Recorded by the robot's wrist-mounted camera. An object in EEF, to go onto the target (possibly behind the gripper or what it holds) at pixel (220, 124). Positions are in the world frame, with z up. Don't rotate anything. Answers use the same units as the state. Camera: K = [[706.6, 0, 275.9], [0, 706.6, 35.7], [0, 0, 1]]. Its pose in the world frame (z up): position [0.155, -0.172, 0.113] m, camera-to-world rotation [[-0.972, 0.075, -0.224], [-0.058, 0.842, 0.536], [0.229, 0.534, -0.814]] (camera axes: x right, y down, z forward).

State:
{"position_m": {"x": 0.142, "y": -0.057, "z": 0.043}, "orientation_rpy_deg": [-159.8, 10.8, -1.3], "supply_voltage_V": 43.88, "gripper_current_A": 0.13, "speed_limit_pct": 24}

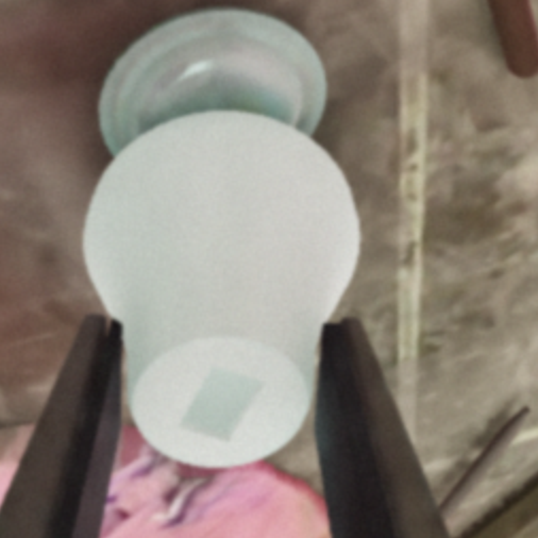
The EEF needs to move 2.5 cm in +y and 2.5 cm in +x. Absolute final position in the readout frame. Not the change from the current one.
{"x": 0.167, "y": -0.032, "z": 0.043}

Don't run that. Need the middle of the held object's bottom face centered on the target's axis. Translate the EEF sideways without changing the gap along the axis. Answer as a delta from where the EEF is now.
{"x": 0.000, "y": -0.021, "z": 0.000}
